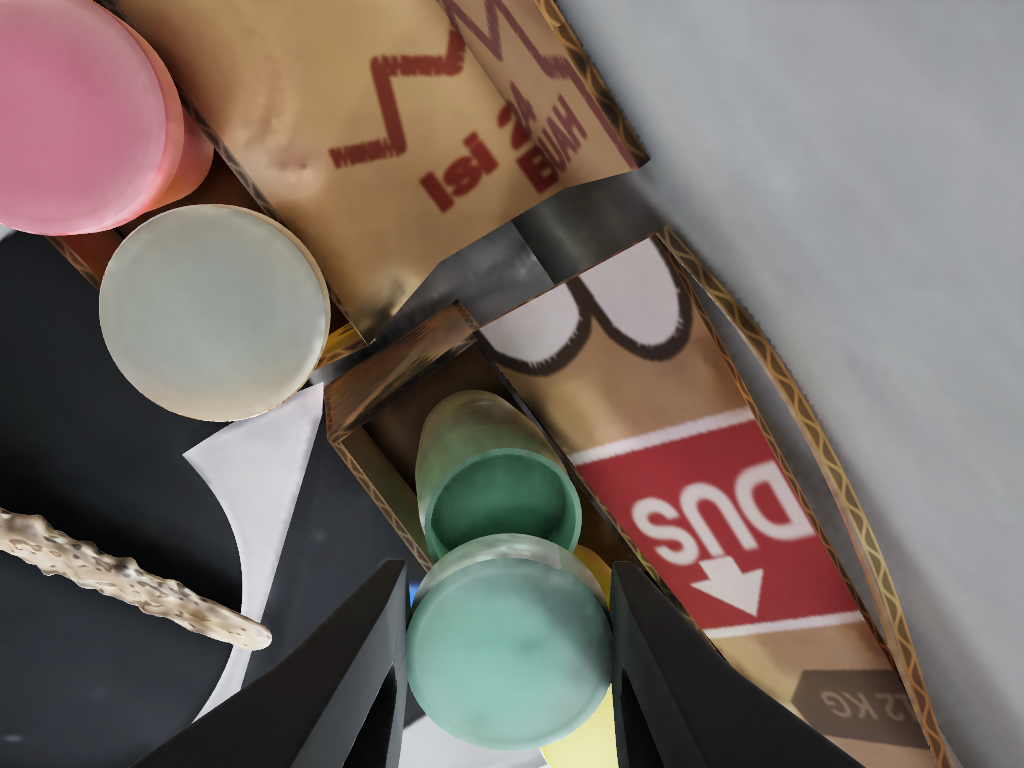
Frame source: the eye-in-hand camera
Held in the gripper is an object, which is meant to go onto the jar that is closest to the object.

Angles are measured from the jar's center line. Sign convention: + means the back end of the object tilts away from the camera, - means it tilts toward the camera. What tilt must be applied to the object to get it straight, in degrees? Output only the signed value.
+4.8
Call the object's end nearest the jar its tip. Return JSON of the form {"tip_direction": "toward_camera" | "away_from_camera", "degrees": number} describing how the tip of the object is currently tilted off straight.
{"tip_direction": "away_from_camera", "degrees": 4.8}
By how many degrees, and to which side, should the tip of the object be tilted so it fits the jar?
8.3° to the left
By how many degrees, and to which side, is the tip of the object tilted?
8.3° to the right
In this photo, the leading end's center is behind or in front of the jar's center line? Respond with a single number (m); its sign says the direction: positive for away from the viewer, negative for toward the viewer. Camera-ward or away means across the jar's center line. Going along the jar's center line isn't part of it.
0.0131
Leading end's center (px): (509, 627)
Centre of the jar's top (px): (504, 524)
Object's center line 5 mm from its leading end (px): (509, 643)
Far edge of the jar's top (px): (527, 592)
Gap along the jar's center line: 0.0073 m
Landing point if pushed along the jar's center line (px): (502, 603)
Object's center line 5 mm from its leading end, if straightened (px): (515, 644)
